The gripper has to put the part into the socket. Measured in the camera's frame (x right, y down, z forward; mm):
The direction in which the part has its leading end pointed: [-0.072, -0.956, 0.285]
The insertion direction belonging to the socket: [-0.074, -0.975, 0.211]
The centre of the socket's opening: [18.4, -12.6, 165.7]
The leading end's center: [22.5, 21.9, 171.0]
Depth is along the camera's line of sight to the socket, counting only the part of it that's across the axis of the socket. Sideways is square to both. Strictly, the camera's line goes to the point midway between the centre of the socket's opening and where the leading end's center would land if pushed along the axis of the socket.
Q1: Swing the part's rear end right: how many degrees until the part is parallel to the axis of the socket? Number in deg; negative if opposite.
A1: 0

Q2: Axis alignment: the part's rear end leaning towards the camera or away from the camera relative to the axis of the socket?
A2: towards

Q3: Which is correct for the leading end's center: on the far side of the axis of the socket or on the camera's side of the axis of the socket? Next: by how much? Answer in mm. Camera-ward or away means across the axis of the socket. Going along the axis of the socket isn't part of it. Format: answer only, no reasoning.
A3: far side, 12.7 mm
